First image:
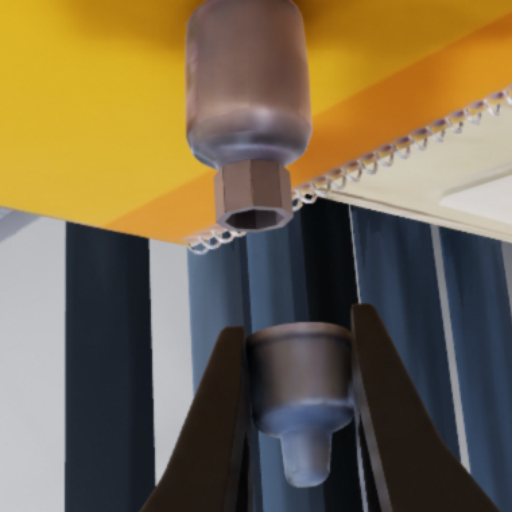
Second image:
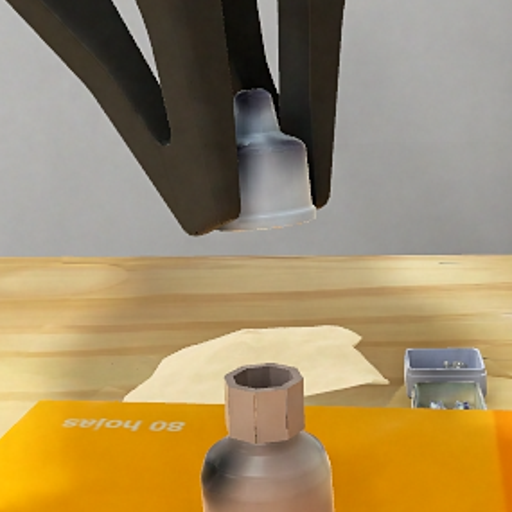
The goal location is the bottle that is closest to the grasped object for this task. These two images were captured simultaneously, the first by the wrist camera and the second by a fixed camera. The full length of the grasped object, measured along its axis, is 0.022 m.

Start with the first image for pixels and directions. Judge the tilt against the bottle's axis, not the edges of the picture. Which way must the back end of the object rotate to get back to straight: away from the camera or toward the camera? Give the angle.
Away from the camera, 7°
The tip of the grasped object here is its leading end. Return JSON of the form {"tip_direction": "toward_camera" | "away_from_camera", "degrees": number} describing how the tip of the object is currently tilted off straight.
{"tip_direction": "away_from_camera", "degrees": 7}
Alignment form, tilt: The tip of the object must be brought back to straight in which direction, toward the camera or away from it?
The tip must be brought back 7° toward the camera.
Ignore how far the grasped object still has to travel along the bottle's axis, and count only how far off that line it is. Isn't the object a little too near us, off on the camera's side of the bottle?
Yes
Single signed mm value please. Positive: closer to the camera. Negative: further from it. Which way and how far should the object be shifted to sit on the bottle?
-6.6
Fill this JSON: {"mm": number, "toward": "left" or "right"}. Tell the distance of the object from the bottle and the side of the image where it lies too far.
{"mm": 5.5, "toward": "right"}
